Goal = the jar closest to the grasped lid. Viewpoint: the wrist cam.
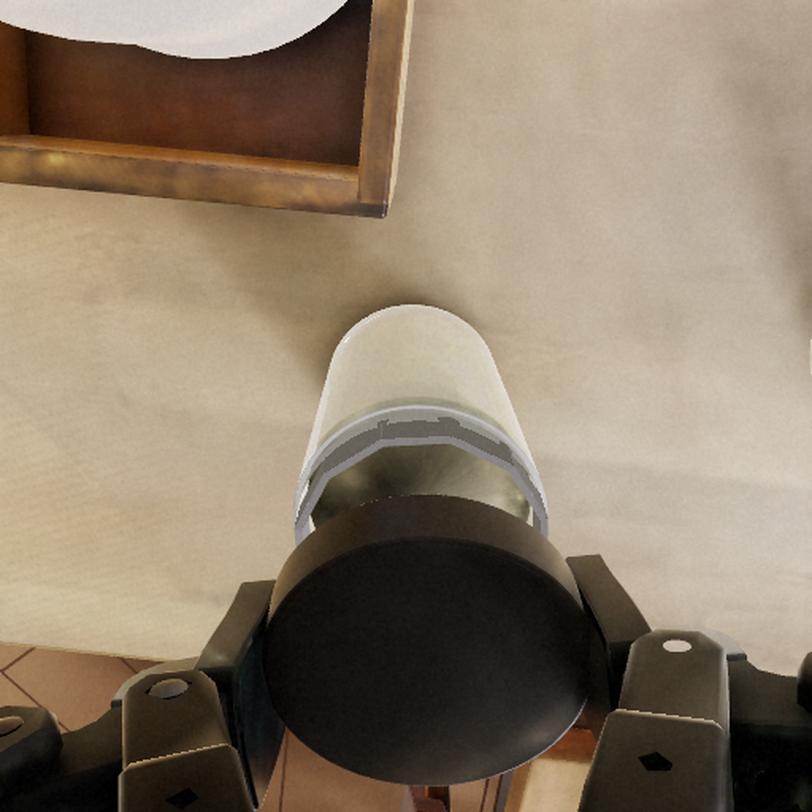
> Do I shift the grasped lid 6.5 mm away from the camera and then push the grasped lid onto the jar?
No. That move goes the wrong way. Swing the grasped lid's back end 5.2° towards the camera, pivoting on its leading end. Move the grasped lid 6.5 mm towards the camera. Then guide it straight on.
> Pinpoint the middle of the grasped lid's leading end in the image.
x=425, y=620
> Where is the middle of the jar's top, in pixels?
x=421, y=553
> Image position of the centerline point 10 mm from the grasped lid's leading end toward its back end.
x=428, y=662
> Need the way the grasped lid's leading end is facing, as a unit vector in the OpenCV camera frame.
[-0.02, -0.43, 0.90]
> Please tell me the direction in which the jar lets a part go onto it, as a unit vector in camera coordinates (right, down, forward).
[0.01, -0.35, 0.94]
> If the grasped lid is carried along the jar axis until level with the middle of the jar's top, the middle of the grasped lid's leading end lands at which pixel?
x=424, y=584
